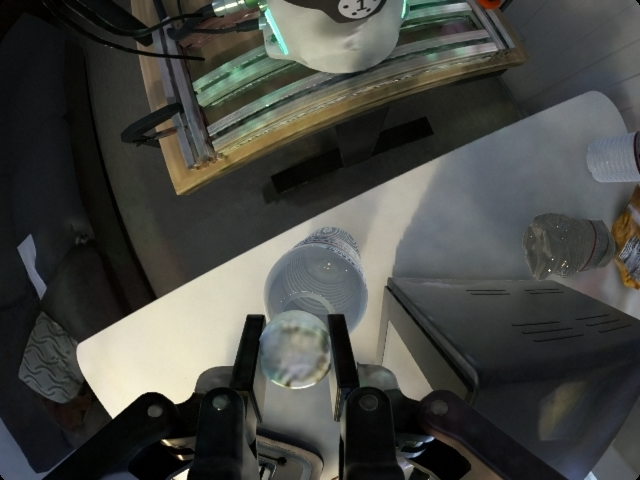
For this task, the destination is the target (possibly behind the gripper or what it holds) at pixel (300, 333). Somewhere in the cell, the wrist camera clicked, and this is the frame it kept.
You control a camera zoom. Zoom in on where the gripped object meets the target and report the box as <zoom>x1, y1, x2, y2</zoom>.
<zoom>230, 260, 370, 400</zoom>
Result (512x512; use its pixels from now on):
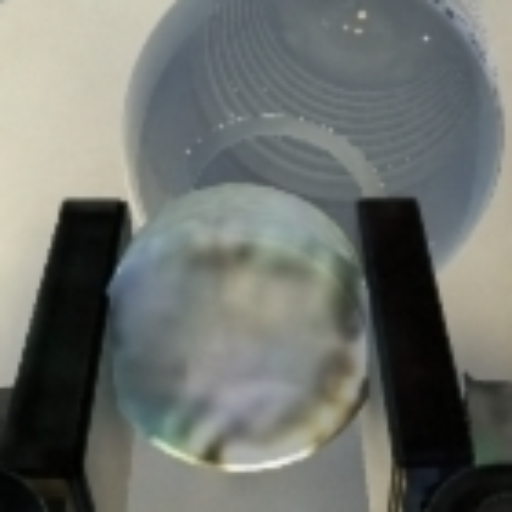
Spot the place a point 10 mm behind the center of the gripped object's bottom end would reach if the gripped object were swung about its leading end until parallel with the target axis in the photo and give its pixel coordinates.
[221, 352]
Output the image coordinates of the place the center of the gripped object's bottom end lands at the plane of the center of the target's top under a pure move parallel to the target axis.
[261, 250]
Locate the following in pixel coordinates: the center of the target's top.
[259, 267]
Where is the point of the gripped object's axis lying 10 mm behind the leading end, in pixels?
[238, 340]
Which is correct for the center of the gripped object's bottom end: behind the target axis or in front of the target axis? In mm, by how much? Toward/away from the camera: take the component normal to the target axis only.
in front, 2.3 mm
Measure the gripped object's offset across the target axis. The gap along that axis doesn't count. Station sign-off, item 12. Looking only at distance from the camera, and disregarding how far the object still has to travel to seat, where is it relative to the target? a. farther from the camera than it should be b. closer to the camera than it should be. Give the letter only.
b
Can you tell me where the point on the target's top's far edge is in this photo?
[228, 344]
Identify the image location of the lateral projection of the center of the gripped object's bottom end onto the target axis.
[237, 322]
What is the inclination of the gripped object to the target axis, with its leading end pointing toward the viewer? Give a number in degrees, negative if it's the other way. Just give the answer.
-11
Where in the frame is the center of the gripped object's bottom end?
[240, 304]
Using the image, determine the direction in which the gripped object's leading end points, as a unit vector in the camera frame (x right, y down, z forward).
[-0.07, 0.02, 1.00]
